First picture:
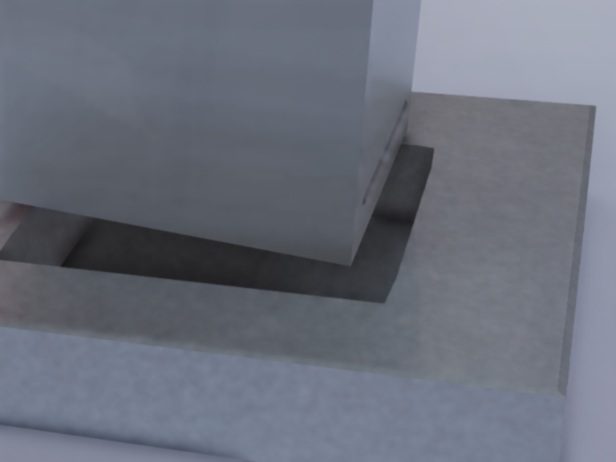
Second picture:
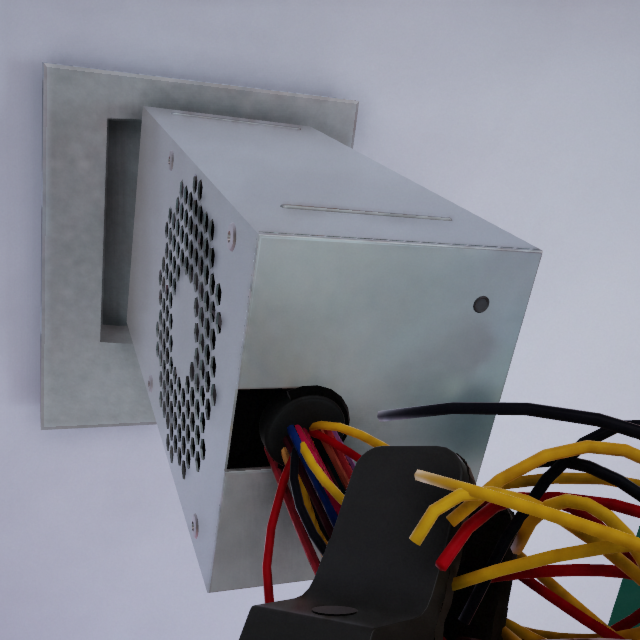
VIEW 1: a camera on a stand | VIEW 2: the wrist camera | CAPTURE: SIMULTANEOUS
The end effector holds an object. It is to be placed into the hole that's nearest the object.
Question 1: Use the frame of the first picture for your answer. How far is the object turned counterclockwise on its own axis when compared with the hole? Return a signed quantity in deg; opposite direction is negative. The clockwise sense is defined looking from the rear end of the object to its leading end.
-1.0

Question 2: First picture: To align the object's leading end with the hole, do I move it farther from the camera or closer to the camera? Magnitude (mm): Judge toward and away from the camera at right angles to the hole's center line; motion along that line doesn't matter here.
Closer, 10.5 mm

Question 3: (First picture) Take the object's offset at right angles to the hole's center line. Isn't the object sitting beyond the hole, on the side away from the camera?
Yes

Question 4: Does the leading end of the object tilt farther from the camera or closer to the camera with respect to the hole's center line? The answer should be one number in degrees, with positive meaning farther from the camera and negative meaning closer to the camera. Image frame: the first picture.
+1.3

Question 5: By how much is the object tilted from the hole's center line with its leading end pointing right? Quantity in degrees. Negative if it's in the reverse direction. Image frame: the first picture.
-4.7

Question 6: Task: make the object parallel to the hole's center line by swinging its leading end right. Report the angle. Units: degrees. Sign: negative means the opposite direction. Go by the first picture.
+4.7
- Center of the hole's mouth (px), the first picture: (228, 199)
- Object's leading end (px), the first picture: (209, 160)
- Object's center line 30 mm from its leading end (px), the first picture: (210, 44)
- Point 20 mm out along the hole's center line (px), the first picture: (222, 122)
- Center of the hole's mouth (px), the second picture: (191, 239)
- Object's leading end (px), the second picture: (217, 225)
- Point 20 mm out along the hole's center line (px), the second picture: (202, 251)
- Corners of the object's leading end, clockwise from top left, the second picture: (142, 105), (310, 126), (279, 323), (126, 321)
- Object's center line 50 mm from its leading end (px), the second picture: (251, 268)
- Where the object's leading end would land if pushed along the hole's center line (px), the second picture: (214, 222)
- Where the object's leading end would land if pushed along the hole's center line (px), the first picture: (210, 178)
